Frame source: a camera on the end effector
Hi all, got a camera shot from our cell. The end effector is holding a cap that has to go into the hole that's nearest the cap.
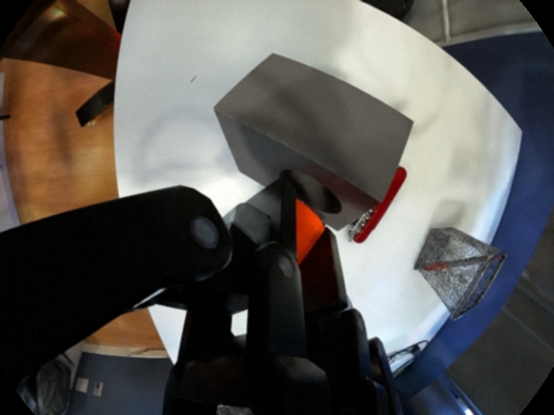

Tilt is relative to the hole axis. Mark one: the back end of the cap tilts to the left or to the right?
left

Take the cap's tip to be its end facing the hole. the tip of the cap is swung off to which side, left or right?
right

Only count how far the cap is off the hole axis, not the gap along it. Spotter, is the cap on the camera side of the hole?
No

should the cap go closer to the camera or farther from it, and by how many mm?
closer to the camera, 10 mm

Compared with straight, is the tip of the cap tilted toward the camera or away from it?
The tip is tilted 2° away from the camera.

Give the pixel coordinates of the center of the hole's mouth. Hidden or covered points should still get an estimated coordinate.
(309, 193)

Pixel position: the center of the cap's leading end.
(297, 211)

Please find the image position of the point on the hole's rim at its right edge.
(339, 212)

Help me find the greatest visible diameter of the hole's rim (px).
72 px

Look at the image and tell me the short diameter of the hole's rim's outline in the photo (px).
25 px

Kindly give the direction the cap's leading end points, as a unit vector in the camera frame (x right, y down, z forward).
[0.61, -0.76, 0.24]

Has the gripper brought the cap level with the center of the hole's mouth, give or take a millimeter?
no

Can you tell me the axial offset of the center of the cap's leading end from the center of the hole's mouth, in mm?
6 mm

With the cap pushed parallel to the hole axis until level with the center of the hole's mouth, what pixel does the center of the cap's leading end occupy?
(305, 199)

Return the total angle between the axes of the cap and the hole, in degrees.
5°

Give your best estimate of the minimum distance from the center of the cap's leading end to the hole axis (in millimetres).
10 mm
